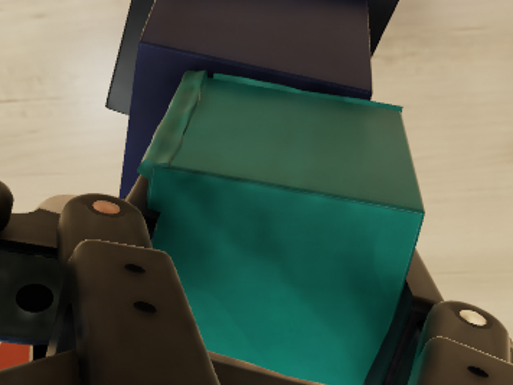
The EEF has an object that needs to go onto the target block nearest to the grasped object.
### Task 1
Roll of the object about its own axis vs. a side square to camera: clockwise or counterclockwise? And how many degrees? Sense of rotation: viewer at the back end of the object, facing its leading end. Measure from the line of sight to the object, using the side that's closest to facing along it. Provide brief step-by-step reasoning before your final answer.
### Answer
Across its leading end, its midline runs from (173, 164) to (378, 200)
Square to the camera, that would run from (172, 170) to (379, 194)
So it's rolled about 4° clockwise
Final answer: Clockwise, 4°
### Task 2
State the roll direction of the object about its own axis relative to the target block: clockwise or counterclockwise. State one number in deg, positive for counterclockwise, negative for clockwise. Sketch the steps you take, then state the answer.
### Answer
Across its leading end, its midline runs from (173, 164) to (378, 200)
Matched to the target block, that would run from (174, 158) to (376, 205)
So it's rolled about 3° counterclockwise
Final answer: +3
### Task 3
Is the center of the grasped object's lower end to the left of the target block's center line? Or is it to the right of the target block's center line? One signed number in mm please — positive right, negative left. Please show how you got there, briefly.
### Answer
Leading end at (275, 182), target block at (234, 161)
Gap along the axis ≈ 5.3 mm
Pushed straight on, it lands at (277, 167)
Its miss has a component of 43.1 px right
Scale that way ≈ 4.48 px/mm
Offset = 43.1 / 4.48 = 9.6 mm
Final answer: +9.6
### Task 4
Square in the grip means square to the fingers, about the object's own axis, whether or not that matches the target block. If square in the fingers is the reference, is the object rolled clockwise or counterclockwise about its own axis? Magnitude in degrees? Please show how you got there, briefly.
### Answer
Across its leading end, its midline runs from (173, 164) to (378, 200)
Square in the fingers, that would run from (175, 152) to (374, 211)
So it's rolled about 7° counterclockwise
Final answer: Counterclockwise, 7°
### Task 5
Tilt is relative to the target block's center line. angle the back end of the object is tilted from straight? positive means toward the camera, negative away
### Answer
+12°
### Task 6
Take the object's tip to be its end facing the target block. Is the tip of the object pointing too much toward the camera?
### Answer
No
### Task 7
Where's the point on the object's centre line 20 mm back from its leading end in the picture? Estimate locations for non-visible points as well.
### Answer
(270, 227)
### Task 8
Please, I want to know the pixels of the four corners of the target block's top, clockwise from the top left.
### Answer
(136, 40), (375, 92), (315, 262), (114, 220)
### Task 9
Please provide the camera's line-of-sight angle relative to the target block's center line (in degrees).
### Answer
37°
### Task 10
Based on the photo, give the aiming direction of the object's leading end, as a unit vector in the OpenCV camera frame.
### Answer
[0.09, -0.45, 0.89]
